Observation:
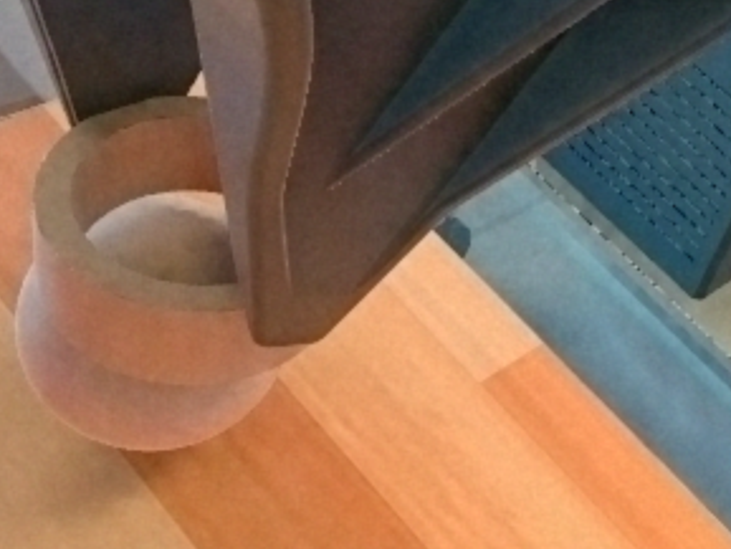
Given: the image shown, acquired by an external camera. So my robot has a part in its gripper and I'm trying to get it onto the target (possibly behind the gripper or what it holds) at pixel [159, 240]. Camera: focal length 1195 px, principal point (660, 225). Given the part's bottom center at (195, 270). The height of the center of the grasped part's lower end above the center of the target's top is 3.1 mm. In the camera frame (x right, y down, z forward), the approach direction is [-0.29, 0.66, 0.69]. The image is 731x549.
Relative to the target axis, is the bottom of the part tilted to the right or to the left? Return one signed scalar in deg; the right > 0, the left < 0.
-2
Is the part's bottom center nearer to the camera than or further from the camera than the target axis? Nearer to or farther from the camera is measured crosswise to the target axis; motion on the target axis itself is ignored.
nearer
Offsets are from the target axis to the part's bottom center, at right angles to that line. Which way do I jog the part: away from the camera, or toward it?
away
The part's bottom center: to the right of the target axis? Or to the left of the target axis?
right
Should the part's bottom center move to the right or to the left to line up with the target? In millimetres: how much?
left, 5.0 mm
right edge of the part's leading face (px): (340, 273)
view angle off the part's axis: 41°
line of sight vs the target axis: 41°
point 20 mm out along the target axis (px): (160, 145)
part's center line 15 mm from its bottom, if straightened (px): (198, 200)
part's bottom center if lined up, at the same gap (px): (159, 226)
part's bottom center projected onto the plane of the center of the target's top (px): (194, 283)
